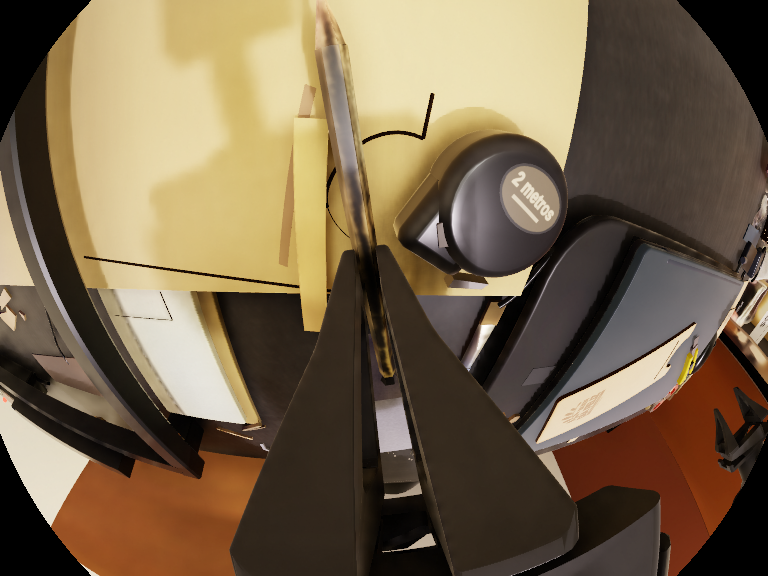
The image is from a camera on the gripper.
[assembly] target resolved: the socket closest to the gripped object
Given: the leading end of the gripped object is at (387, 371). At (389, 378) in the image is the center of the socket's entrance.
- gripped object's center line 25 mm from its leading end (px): (381, 338)
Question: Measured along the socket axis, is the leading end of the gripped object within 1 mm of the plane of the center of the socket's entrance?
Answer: no
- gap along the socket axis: 3.6 mm
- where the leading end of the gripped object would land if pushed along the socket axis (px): (388, 376)
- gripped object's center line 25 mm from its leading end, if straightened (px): (380, 332)
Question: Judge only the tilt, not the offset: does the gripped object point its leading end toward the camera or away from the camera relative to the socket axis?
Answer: away
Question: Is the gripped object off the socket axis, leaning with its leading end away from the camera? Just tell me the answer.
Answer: yes
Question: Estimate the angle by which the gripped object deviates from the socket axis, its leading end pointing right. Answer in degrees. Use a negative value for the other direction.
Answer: 0
